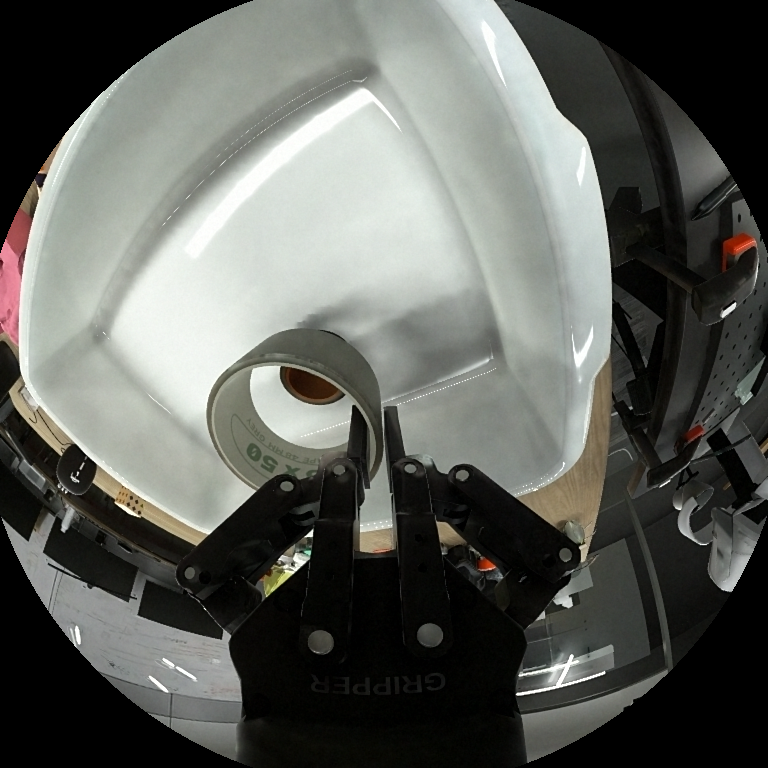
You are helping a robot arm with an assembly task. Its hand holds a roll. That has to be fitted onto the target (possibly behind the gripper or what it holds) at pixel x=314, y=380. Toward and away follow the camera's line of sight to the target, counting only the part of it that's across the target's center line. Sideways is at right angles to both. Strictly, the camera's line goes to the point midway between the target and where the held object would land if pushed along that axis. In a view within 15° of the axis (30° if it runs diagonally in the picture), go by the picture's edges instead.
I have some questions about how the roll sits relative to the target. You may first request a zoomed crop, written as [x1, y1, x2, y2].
[170, 290, 380, 500]
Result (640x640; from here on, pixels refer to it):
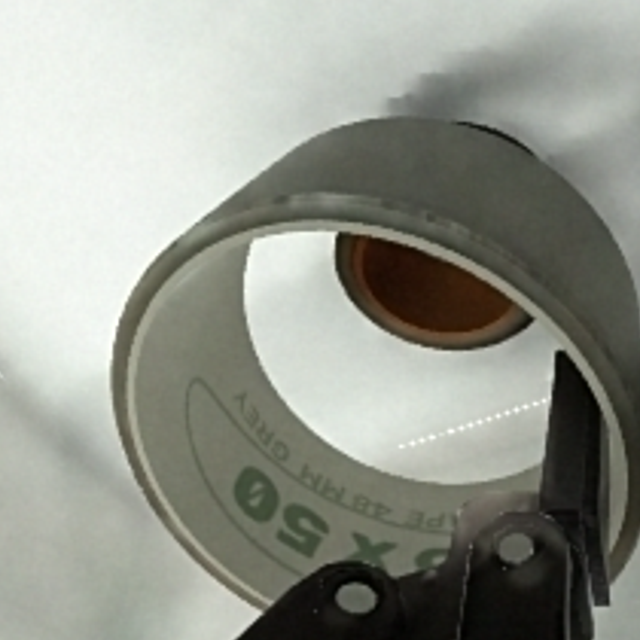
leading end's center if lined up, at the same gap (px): (423, 327)
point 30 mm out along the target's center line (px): (408, 378)
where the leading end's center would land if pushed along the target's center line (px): (439, 276)
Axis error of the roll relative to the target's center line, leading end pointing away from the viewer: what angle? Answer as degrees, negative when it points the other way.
17
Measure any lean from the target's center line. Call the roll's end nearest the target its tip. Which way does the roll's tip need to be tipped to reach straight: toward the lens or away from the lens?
Toward the lens, by 17°.
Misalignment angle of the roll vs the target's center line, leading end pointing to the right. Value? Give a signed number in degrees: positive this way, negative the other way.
4
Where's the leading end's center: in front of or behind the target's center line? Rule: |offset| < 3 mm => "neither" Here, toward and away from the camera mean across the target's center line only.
neither
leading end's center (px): (423, 329)
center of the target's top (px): (439, 274)
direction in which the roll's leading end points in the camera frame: [-0.04, -0.40, 0.92]
